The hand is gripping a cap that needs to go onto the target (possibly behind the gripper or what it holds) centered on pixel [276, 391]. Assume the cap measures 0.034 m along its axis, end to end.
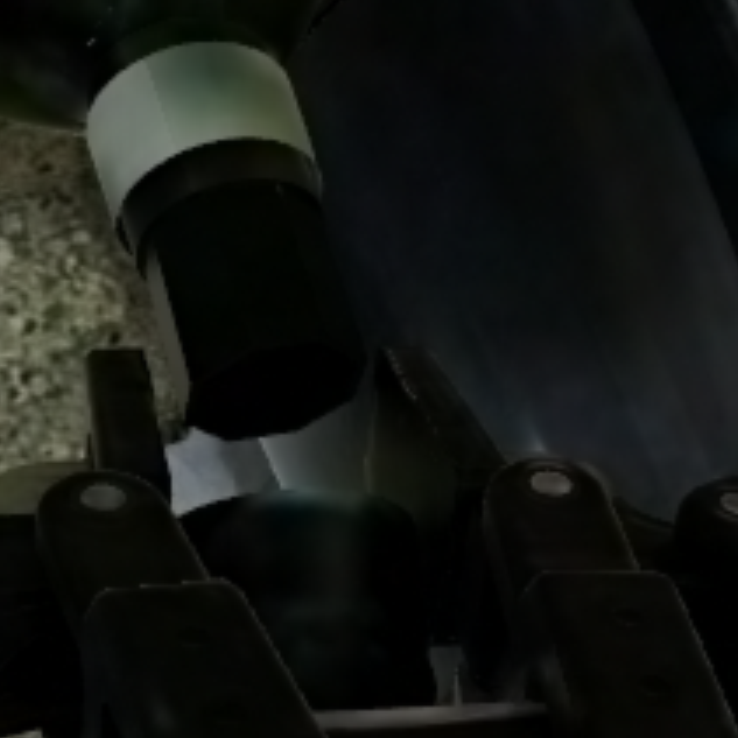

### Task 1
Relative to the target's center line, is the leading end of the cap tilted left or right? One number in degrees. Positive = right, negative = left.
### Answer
9

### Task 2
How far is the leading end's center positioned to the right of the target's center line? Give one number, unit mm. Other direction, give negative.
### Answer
-4.5

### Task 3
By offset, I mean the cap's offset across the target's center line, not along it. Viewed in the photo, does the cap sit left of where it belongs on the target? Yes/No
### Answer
Yes

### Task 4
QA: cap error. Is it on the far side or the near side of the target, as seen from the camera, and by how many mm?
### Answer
Near side, 13.4 mm

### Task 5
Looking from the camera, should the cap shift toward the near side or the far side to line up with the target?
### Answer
Far side

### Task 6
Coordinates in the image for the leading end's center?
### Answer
(281, 547)

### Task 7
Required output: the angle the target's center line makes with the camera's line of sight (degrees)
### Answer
61

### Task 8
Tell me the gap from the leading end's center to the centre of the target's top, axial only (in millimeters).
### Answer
27.0

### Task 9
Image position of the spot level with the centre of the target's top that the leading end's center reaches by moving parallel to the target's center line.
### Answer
(227, 350)

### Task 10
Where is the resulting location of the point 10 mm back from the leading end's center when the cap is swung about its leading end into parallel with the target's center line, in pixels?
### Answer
(302, 627)
